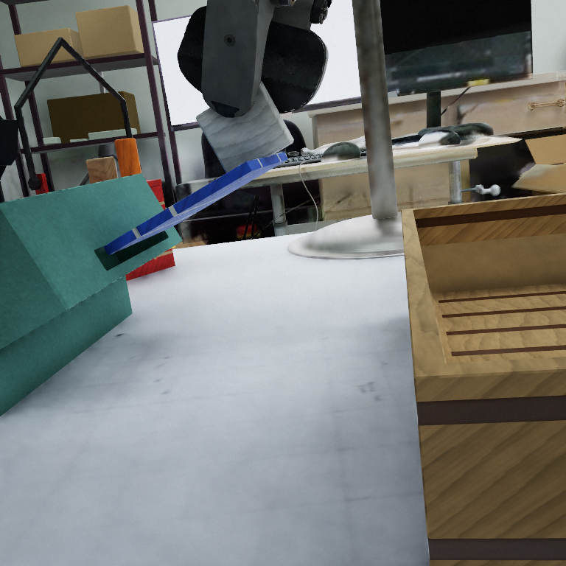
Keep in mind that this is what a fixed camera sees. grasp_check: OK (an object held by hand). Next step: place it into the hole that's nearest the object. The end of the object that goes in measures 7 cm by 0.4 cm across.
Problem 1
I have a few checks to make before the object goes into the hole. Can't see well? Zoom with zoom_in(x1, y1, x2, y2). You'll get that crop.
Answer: zoom_in(50, 60, 350, 360)
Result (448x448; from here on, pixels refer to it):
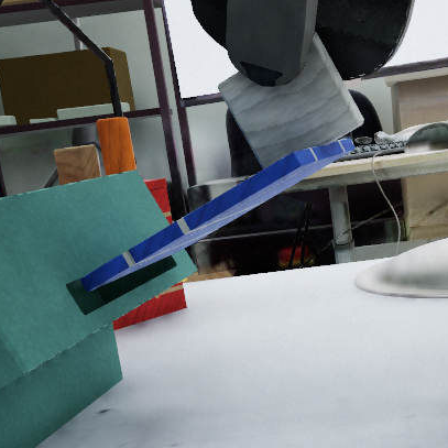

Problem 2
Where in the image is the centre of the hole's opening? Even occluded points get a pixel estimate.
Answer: (128, 273)

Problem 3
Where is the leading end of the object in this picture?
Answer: (134, 264)

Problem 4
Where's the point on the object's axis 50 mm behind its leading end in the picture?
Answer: (274, 181)

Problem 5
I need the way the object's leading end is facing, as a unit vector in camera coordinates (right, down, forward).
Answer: [-0.85, 0.44, 0.29]

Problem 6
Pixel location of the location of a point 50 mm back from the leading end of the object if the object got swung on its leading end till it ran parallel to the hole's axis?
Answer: (275, 179)

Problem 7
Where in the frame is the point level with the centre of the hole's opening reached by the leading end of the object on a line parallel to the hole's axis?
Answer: (125, 269)

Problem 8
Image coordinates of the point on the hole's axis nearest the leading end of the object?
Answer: (138, 268)

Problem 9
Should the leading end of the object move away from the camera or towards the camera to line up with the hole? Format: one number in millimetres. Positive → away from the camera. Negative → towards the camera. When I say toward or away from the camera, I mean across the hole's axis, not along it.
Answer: +0.6

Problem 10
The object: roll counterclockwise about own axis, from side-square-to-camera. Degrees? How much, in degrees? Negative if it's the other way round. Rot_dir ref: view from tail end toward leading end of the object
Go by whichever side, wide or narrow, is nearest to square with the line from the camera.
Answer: -3.2

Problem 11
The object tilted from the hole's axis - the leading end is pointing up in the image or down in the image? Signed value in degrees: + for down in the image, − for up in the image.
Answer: -0.5

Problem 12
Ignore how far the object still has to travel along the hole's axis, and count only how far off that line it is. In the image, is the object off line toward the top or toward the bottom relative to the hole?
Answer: Toward the top

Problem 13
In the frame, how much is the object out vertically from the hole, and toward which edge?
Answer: 1.6 mm, toward the top edge

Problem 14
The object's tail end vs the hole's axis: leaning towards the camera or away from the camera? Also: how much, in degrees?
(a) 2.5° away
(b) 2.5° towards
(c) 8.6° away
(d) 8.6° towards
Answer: b

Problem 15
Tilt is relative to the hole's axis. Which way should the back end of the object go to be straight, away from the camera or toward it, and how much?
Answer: Away from the camera, 2.5 degrees.

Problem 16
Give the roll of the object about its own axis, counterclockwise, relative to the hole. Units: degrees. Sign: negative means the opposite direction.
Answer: -1.1
